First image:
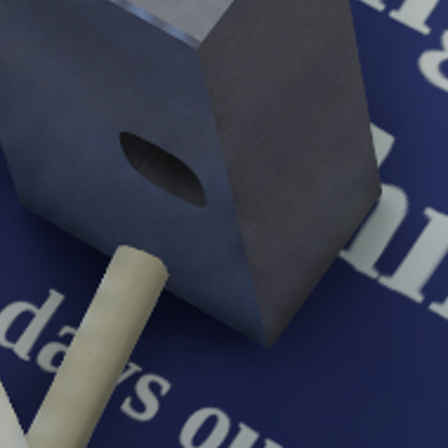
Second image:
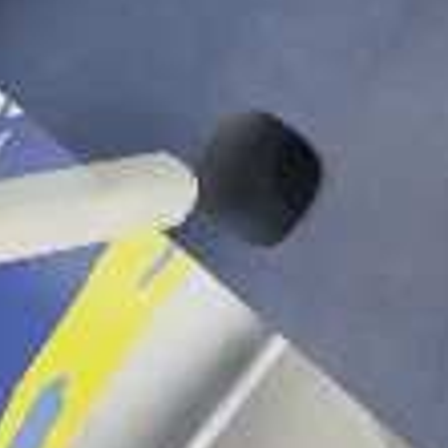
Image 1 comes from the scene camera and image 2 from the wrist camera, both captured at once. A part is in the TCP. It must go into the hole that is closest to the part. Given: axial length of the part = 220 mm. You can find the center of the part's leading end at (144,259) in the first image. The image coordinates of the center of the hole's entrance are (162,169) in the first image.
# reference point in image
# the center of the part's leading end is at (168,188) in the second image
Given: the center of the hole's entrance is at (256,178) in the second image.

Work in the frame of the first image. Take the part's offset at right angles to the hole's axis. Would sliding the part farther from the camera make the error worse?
Yes
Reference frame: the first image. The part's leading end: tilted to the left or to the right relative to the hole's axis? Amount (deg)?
Left, 10°
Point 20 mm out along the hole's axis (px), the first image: (44,328)
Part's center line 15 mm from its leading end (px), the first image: (78,394)
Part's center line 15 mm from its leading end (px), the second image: (56,210)
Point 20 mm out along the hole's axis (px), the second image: (150,186)
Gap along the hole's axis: 7.9 mm
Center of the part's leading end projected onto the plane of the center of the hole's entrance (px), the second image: (209,185)
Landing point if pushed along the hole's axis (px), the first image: (191,196)
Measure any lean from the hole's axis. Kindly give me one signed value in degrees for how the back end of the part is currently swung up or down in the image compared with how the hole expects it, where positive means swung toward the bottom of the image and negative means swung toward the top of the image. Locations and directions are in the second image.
+3°
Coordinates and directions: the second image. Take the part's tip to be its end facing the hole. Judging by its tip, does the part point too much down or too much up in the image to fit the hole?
up
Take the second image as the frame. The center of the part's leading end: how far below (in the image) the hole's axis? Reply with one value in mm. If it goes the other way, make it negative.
0.3
